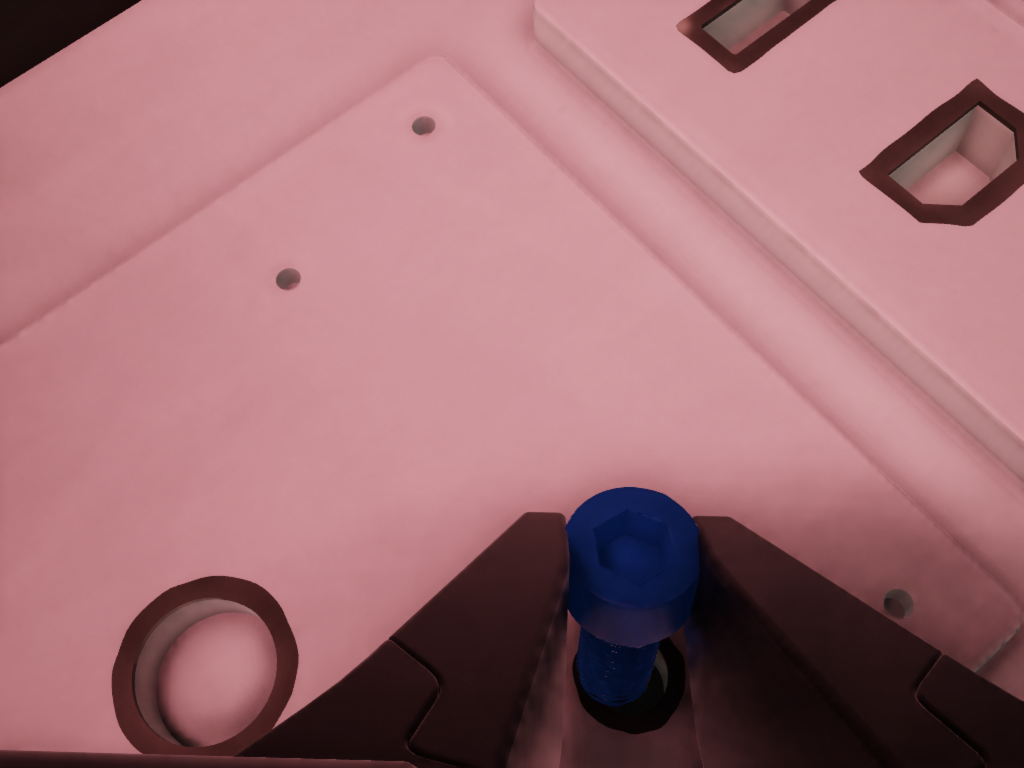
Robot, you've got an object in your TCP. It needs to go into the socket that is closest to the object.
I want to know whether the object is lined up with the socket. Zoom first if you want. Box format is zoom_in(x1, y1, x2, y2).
zoom_in(490, 540, 700, 750)
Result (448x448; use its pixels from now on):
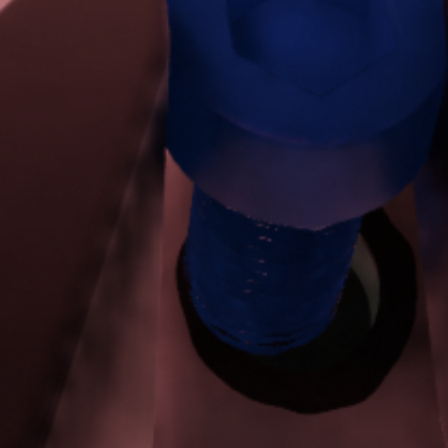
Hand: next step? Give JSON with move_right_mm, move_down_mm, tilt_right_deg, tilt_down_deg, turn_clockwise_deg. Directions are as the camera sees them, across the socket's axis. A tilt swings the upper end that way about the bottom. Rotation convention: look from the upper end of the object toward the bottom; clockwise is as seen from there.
{"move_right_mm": 1.8, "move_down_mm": 0.0, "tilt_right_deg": -4, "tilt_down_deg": 13, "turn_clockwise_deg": 0}
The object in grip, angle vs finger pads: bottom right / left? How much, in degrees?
Right, 0.2°
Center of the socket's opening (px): (296, 286)
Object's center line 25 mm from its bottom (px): (301, 47)
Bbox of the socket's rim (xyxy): [214, 203, 380, 371]
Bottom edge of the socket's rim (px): (300, 372)
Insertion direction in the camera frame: [0.07, 0.41, 0.91]
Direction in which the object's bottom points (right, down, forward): [0.00, 0.61, 0.79]
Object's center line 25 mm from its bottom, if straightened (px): (269, 172)
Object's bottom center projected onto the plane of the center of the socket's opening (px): (261, 285)
